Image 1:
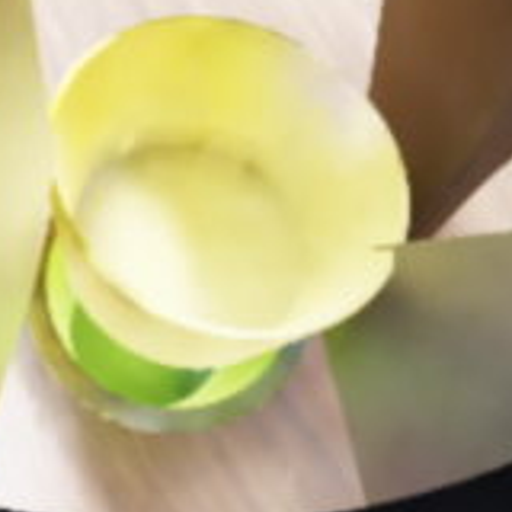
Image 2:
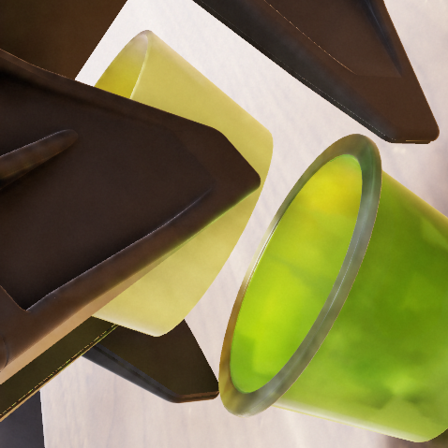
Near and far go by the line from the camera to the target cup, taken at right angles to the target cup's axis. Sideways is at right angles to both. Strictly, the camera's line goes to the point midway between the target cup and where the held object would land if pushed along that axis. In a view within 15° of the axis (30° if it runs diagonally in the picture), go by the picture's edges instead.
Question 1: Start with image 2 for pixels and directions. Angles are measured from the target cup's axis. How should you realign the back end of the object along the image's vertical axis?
Tilt it down
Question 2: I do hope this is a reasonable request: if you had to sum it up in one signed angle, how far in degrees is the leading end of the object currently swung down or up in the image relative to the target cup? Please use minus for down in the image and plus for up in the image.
-4°
